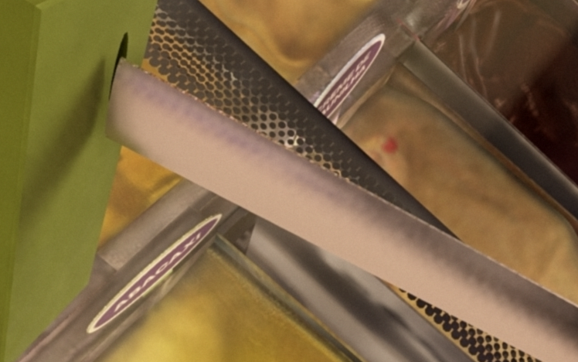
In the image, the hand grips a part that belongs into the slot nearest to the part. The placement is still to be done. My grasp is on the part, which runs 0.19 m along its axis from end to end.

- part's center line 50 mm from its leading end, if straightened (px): (369, 253)
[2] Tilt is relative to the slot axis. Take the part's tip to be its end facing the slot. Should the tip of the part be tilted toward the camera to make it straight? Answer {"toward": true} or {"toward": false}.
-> {"toward": false}
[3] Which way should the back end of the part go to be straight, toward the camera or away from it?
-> Toward the camera, by 4°.
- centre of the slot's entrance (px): (117, 76)
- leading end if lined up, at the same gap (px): (129, 83)
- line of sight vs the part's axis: 74°
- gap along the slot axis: 2.3 mm
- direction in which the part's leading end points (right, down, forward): [-0.88, -0.44, -0.20]
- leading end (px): (113, 98)
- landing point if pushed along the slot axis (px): (100, 91)
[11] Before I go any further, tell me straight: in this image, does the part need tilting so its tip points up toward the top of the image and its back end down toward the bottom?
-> Yes
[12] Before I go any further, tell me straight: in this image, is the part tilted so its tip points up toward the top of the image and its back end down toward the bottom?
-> No
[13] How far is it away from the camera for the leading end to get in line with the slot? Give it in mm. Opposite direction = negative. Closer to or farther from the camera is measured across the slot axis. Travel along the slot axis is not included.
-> 3.4
